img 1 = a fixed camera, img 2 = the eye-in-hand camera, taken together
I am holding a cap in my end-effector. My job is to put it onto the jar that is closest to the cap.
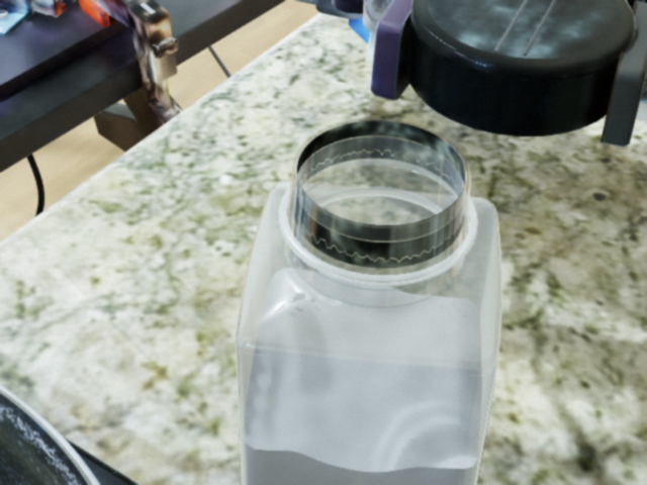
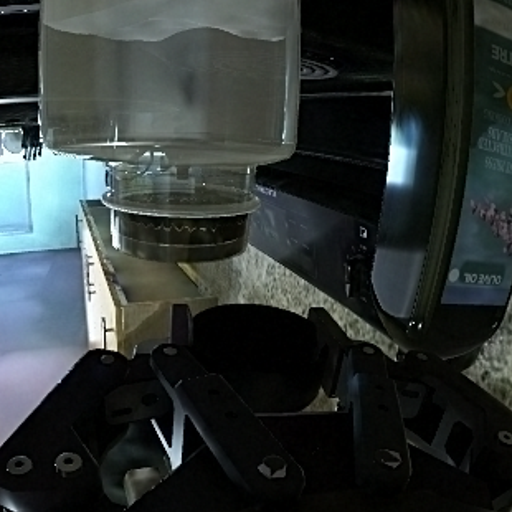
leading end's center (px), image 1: (513, 75)
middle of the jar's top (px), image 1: (381, 170)
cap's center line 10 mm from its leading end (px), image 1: (518, 41)
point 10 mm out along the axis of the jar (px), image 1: (383, 140)
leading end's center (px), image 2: (258, 332)
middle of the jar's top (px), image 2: (179, 241)
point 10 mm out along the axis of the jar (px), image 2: (179, 267)
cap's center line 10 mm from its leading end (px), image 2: (255, 355)
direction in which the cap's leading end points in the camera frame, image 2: [0.02, -0.92, -0.38]
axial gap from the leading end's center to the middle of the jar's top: 30.8 mm
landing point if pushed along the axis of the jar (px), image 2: (268, 253)
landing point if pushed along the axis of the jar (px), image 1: (499, 170)
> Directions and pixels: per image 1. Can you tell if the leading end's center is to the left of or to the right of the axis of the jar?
right
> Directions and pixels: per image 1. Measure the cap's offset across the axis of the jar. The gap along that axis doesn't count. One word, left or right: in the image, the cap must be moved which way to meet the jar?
left
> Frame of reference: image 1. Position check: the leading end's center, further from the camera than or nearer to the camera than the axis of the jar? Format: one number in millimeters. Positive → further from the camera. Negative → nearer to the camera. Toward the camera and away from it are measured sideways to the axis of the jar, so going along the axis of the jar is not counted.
5.4
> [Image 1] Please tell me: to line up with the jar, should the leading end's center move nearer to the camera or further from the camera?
nearer
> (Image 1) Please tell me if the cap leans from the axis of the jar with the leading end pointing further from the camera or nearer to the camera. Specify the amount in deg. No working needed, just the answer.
nearer, 1°
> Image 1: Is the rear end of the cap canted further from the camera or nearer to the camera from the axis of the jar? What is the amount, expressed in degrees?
further, 1°
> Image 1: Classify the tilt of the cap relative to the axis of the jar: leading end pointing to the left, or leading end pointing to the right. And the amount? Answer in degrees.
0°
